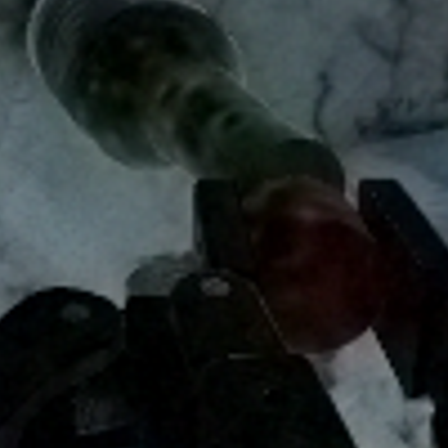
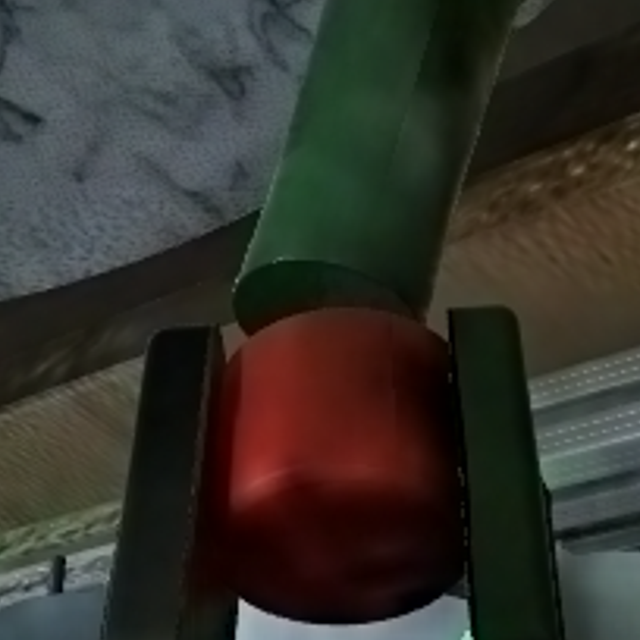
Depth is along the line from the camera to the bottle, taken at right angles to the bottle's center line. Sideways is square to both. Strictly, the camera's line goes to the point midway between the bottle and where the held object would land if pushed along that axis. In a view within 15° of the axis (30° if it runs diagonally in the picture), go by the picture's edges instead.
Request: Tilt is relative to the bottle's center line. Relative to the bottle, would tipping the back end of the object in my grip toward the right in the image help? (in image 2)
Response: No

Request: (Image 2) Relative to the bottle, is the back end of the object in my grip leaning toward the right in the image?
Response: Yes

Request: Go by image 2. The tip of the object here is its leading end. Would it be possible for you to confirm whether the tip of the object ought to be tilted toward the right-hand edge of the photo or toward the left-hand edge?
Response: It ought to be tilted toward the right-hand edge.

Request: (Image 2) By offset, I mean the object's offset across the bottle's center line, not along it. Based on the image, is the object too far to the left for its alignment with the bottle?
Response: No

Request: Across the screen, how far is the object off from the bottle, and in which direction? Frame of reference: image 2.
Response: 4 mm to the right

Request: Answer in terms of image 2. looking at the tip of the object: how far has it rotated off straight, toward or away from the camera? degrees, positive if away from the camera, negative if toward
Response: +7°

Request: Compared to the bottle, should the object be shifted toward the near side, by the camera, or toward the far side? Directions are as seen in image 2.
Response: Toward the far side, 6 mm.
